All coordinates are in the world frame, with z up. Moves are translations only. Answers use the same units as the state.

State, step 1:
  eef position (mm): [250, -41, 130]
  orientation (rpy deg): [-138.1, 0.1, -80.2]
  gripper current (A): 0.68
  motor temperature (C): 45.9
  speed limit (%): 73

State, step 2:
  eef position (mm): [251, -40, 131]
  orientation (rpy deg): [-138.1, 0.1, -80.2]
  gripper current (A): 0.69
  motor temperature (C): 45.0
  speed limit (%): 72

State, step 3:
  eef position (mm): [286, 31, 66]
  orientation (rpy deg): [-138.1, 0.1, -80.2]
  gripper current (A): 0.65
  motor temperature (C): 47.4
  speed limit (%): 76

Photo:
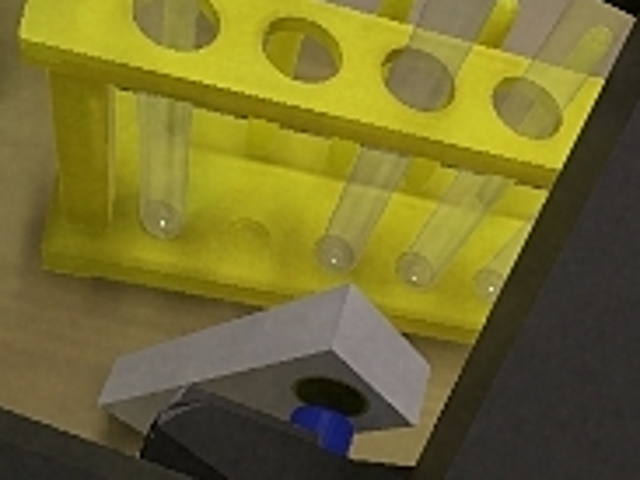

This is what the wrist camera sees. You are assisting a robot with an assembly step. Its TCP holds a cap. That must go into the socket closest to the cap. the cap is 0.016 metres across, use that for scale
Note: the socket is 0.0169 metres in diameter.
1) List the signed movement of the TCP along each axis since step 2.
[35, 71, -65]
